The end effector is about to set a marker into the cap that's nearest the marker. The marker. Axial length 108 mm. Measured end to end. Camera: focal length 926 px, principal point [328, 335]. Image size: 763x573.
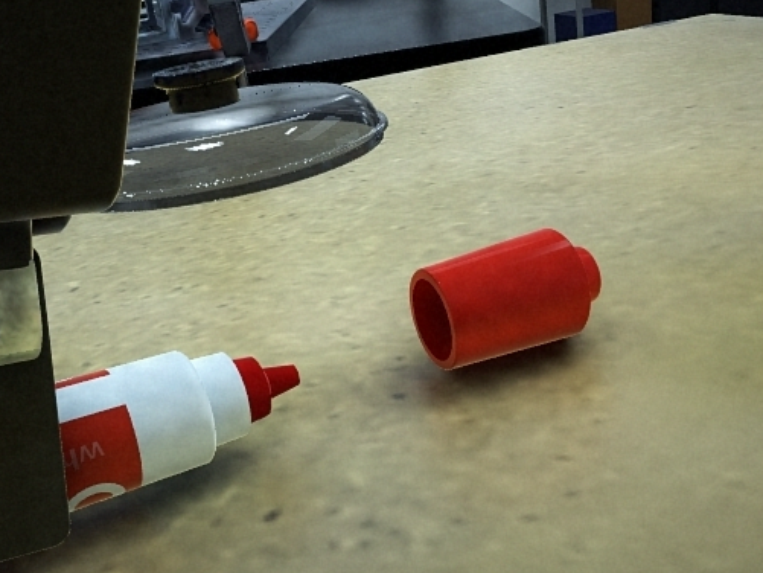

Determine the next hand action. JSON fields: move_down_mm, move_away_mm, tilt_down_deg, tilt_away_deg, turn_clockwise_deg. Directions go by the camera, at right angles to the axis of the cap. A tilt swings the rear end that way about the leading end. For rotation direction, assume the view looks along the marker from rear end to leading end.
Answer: {"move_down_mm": -1.9, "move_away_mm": 2.5, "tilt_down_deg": 0, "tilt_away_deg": 9, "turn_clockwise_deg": 0}

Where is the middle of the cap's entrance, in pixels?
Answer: [431, 320]

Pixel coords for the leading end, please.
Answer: [294, 374]

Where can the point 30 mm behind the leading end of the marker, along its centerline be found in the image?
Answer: [94, 436]

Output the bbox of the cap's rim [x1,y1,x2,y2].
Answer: [412, 278, 452, 360]

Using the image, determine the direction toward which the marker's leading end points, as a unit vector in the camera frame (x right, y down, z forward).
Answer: [0.87, -0.26, 0.42]

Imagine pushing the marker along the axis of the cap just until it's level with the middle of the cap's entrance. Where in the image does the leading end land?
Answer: [441, 330]
